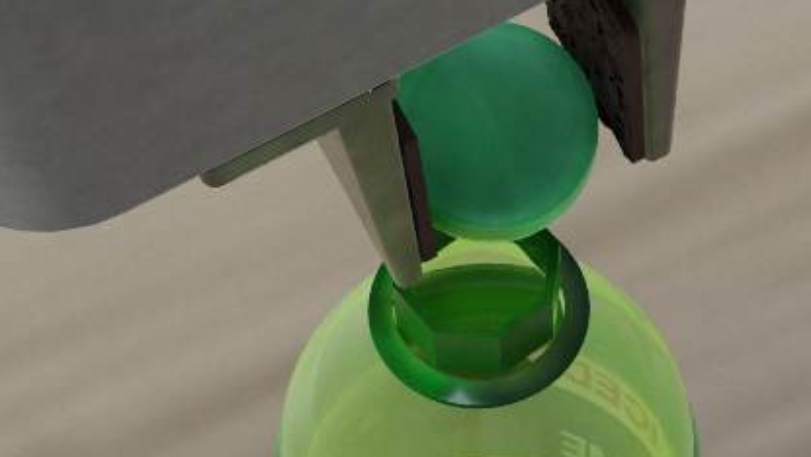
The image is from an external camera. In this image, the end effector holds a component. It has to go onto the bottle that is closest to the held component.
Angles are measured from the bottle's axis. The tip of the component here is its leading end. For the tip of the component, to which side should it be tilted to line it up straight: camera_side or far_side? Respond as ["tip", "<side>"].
["tip", "camera_side"]

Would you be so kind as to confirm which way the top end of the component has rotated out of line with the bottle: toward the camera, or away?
Toward

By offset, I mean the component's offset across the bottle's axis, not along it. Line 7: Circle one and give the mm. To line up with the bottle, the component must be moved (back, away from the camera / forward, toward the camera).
Forward, toward the camera, 11.5 mm

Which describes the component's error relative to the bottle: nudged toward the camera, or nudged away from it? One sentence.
It's nudged away from the camera.

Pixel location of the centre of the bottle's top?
(476, 264)

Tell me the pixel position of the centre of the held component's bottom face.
(489, 142)

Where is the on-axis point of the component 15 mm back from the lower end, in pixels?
(493, 121)

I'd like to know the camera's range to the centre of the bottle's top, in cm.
65.5 cm

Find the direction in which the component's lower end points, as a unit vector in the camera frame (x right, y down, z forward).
[-0.03, 0.16, 0.99]

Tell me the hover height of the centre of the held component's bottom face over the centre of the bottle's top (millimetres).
14.6 mm

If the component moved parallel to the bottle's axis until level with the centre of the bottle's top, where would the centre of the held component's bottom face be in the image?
(492, 192)
